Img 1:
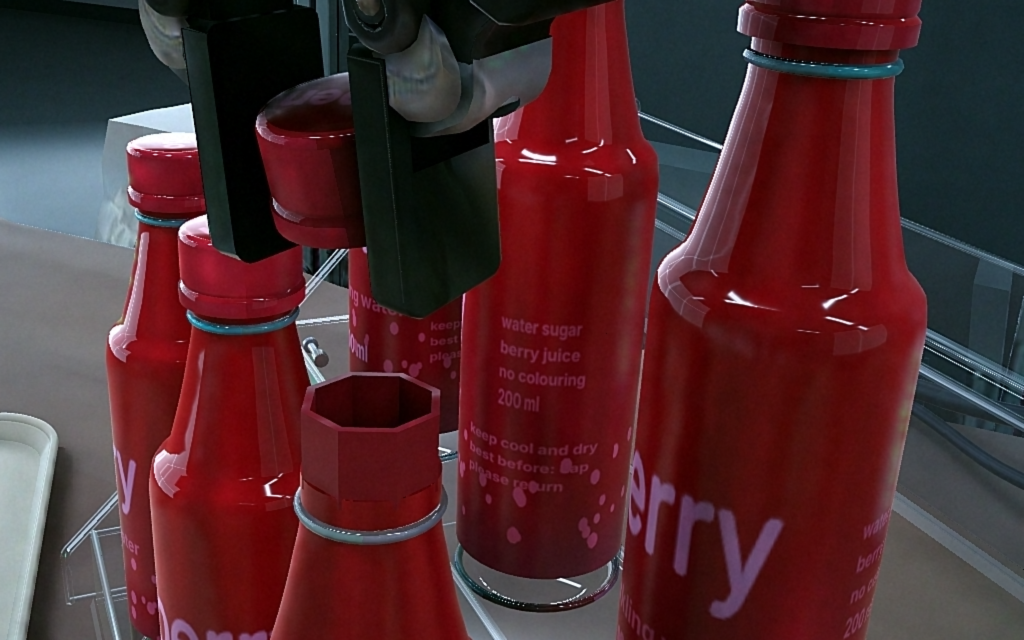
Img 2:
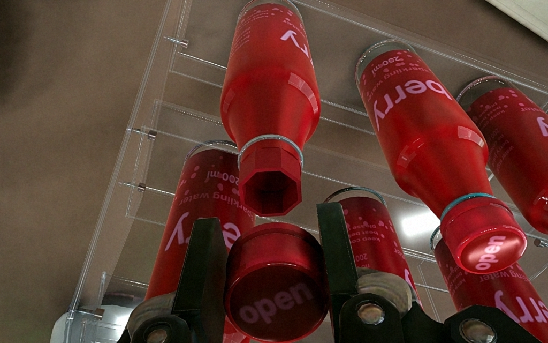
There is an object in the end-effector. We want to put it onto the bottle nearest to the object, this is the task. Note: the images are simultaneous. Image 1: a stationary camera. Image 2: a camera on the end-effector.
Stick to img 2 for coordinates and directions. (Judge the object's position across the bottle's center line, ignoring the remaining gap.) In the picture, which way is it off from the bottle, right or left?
right

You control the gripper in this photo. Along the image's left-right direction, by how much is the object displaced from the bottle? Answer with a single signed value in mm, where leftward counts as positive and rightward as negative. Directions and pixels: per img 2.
-2 mm

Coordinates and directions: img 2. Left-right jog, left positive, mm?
2 mm

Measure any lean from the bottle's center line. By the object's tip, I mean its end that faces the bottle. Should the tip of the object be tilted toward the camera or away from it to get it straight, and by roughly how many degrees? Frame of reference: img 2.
Toward the camera, 14°

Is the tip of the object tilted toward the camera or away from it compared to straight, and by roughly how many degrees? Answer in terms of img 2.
Away from the camera, 14°

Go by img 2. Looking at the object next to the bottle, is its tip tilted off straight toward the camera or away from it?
Its tip is tilted off away from the camera.
